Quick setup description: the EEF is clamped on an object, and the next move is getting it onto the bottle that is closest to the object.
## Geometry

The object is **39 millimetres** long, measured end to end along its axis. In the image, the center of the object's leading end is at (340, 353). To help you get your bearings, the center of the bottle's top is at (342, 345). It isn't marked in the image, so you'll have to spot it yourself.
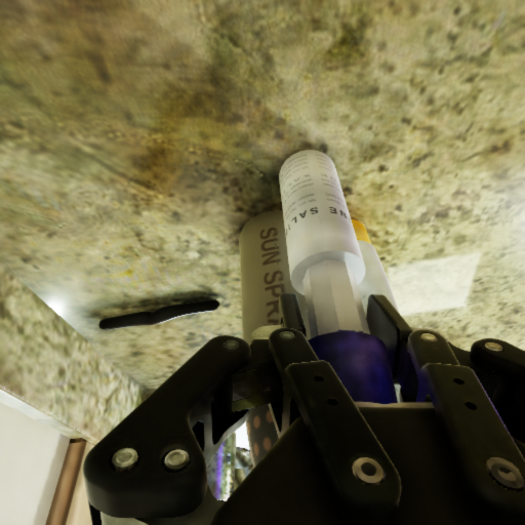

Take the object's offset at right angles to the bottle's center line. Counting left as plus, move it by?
-1.1 mm
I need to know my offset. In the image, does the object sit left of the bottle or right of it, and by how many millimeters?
Left of it, 1.1 mm
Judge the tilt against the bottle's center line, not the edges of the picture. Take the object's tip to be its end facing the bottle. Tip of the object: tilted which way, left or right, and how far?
3° to the right
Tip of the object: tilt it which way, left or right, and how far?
3° to the left
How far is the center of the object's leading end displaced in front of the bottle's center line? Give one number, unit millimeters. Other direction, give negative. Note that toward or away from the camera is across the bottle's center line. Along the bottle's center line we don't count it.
-0.5
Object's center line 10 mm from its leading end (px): (344, 377)
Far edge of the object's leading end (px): (344, 372)
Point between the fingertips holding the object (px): (330, 312)
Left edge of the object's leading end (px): (297, 357)
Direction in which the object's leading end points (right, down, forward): [0.01, -0.75, 0.66]
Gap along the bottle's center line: 3.2 mm
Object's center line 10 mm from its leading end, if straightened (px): (345, 377)
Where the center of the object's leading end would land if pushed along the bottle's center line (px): (339, 346)
